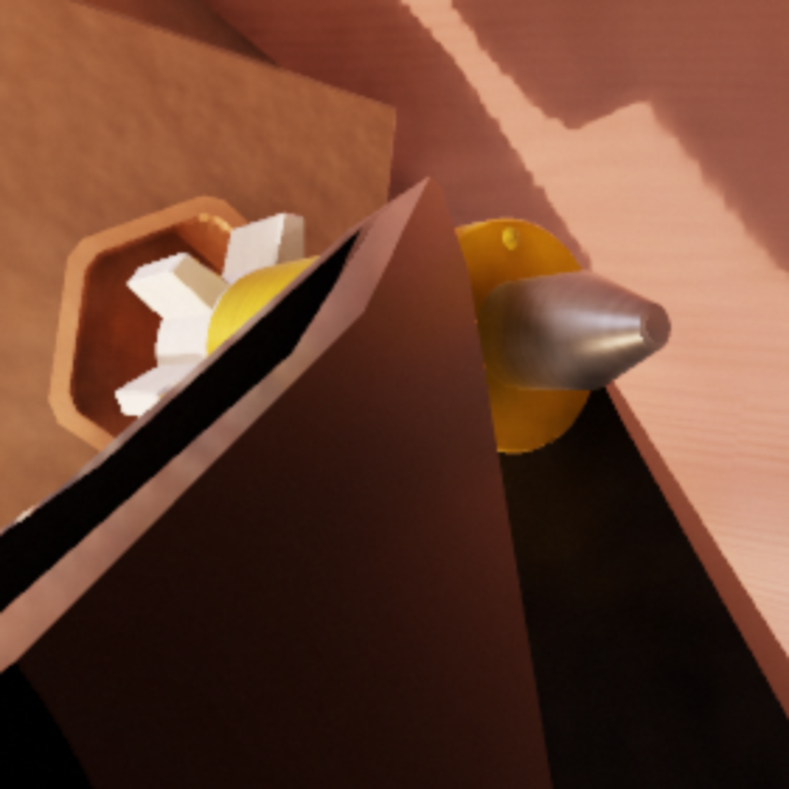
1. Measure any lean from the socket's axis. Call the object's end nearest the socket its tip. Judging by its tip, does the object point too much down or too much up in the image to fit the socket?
down
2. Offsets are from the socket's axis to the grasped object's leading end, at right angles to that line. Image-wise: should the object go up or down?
Up
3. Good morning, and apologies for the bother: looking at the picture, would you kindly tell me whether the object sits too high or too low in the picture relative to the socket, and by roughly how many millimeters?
Too low, by 0.7 mm
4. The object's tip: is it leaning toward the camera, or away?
away
